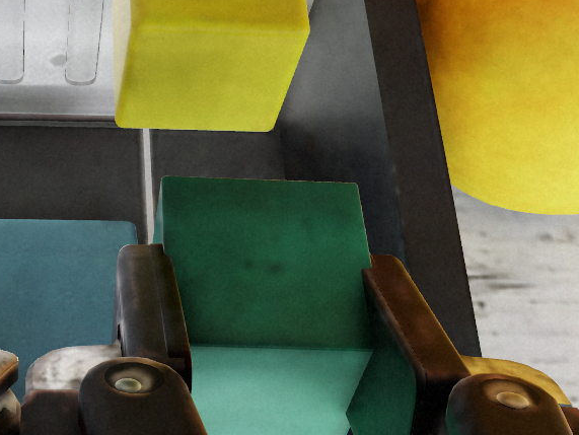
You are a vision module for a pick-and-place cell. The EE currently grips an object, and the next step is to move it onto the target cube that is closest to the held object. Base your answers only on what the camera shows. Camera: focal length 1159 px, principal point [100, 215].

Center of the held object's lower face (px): [245, 237]
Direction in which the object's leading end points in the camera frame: [0.01, -0.78, 0.62]
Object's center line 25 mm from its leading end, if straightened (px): [259, 387]
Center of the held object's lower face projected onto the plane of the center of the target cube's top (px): [231, 84]
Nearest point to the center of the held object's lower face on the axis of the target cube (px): [219, 239]
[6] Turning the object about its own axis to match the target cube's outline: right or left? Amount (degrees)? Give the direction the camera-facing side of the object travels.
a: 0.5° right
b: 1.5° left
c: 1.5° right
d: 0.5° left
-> c
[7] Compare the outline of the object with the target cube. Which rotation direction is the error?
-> Counterclockwise
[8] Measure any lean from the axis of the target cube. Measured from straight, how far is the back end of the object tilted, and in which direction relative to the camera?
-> 9.6°, toward the camera
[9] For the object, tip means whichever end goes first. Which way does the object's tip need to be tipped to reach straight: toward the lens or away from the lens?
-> Toward the lens, by 9.6°.
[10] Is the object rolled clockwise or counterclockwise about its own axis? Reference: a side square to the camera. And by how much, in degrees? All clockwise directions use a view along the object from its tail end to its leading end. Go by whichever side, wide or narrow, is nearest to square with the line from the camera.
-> Clockwise, 11.7°
